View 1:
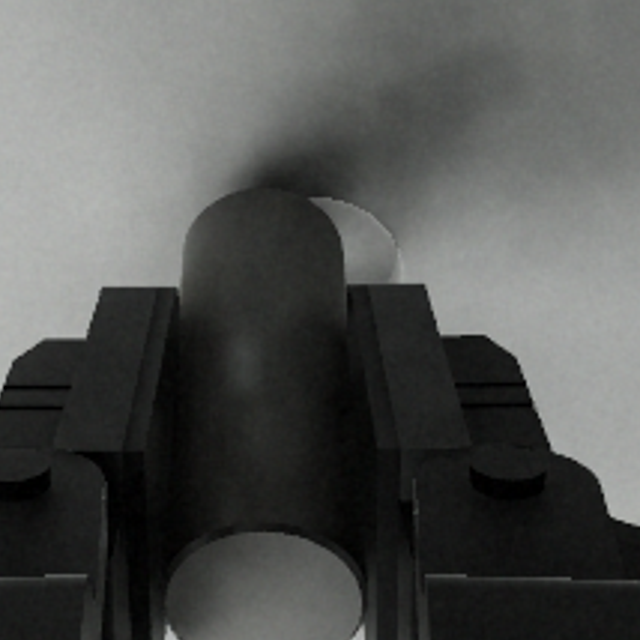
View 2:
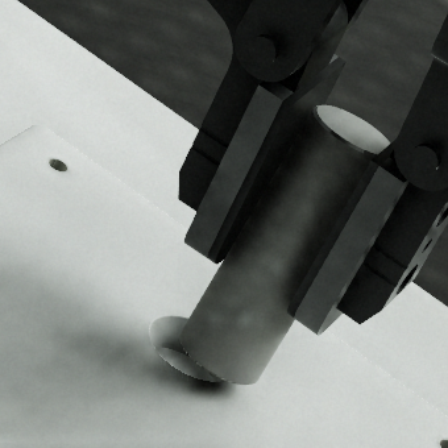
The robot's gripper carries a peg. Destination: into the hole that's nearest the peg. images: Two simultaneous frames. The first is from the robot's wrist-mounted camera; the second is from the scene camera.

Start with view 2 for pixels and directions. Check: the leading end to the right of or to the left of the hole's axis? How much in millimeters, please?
4.7 mm right

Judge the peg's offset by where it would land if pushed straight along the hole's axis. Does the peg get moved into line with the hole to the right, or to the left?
left

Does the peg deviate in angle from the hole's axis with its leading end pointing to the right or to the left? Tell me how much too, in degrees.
1° left

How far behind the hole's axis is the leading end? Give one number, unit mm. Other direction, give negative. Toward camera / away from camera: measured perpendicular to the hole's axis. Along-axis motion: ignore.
-5.3

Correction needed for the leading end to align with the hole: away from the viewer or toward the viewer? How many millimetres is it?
5.3 mm away

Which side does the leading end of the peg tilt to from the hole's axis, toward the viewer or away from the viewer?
toward

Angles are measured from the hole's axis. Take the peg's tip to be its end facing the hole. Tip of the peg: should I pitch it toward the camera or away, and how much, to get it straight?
Away, 10°

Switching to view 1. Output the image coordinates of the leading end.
[262, 253]

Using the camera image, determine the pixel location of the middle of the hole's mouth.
[318, 277]

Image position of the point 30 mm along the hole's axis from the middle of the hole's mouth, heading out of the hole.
[323, 416]

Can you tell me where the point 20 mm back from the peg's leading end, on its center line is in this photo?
[262, 374]

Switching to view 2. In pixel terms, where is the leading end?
[217, 358]

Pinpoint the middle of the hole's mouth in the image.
[193, 347]

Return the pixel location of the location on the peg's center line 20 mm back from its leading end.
[272, 267]

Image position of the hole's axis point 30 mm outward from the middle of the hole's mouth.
[266, 220]

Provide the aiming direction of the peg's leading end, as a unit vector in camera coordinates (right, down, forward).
[-0.47, 0.81, 0.34]

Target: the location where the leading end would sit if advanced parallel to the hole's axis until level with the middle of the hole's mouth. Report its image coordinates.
[208, 374]

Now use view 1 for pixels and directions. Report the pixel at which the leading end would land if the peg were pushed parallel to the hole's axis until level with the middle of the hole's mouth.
[263, 239]

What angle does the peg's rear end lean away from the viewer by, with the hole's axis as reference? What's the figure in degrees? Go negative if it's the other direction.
10

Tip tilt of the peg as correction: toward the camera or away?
As correction, the tip should be tilted 10° away from the camera.
